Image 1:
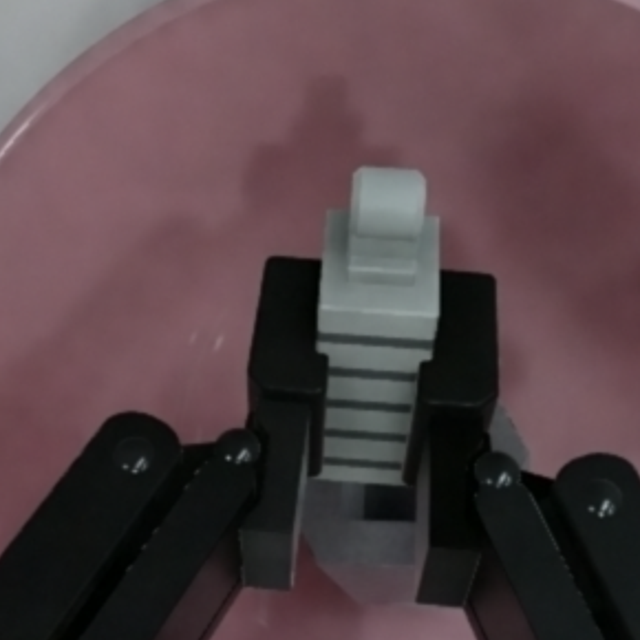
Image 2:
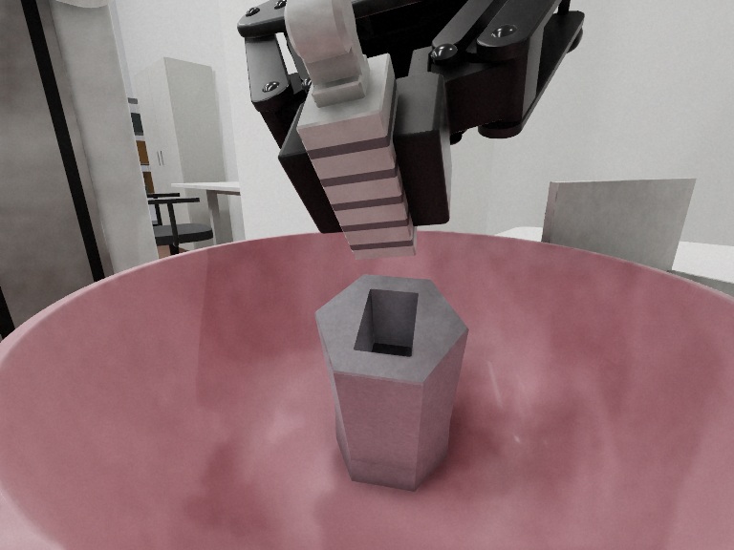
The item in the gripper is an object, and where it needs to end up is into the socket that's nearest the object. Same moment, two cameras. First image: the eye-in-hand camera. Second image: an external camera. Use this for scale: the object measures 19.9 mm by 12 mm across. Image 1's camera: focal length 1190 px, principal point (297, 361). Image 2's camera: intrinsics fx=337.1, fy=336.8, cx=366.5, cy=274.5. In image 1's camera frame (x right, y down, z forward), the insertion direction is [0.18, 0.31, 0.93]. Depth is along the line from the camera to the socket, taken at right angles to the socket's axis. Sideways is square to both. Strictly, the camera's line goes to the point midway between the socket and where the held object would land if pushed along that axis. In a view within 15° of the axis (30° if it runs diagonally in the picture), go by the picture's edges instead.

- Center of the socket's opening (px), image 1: (390, 447)
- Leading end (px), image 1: (363, 413)
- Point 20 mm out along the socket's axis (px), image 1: (373, 409)
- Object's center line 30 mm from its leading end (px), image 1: (382, 246)
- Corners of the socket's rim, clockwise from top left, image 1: (348, 376), (440, 377), (434, 522), (339, 519)
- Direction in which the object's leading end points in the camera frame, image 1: [-0.02, 0.61, 0.80]
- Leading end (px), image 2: (389, 218)
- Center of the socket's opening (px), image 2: (388, 319)
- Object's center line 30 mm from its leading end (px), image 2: (338, 74)
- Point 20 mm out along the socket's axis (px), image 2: (387, 255)
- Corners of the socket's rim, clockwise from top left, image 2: (370, 288), (418, 293), (411, 357), (353, 350)
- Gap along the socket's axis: 28 mm
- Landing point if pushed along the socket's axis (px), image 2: (390, 311)
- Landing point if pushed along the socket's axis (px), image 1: (388, 466)
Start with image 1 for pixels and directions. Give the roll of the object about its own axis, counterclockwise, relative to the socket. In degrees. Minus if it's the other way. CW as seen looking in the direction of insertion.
1.3
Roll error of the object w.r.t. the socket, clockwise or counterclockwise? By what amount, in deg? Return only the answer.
Counterclockwise, 1.3°
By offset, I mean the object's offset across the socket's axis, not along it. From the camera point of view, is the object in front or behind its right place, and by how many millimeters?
In front, 2 mm
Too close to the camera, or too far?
Too close.
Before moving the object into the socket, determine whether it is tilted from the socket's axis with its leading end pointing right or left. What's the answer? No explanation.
Left
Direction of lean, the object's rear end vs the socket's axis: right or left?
Right
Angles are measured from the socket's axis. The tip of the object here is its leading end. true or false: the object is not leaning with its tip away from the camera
true
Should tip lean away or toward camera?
away
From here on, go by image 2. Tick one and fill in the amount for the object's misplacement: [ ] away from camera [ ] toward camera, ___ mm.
Away from camera, 3 mm
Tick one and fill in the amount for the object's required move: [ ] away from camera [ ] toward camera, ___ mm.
Toward camera, 3 mm
